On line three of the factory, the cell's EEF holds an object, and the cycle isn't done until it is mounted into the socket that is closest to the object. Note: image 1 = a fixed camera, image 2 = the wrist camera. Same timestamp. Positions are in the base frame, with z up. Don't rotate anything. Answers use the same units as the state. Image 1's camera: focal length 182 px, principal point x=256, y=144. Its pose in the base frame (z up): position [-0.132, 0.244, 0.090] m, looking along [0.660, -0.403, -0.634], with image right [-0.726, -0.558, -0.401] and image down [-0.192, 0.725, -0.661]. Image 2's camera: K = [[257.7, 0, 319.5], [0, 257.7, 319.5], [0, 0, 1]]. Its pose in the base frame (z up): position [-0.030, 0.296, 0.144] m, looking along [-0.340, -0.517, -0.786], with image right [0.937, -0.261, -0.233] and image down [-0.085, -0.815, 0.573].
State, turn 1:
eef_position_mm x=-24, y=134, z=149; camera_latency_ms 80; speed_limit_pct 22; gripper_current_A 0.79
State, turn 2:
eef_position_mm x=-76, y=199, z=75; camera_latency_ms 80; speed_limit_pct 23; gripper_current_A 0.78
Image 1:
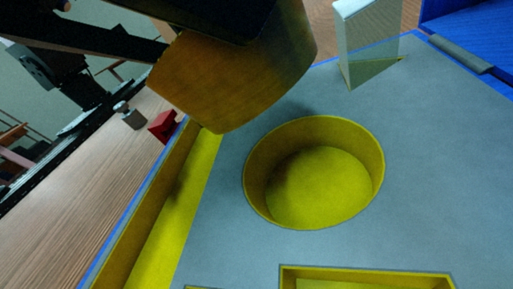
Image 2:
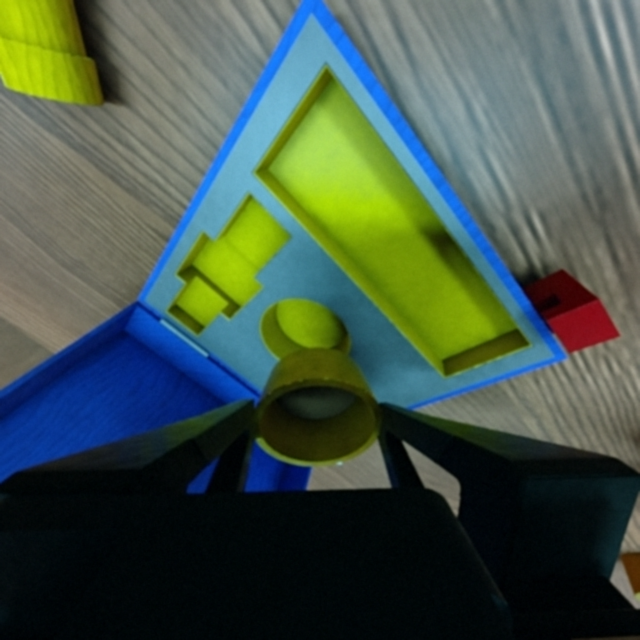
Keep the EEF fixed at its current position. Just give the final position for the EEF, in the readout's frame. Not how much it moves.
x=-76, y=199, z=75
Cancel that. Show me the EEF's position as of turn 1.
x=-24, y=134, z=149
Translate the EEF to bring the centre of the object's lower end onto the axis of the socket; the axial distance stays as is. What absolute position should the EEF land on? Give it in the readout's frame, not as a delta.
x=-90, y=206, z=75
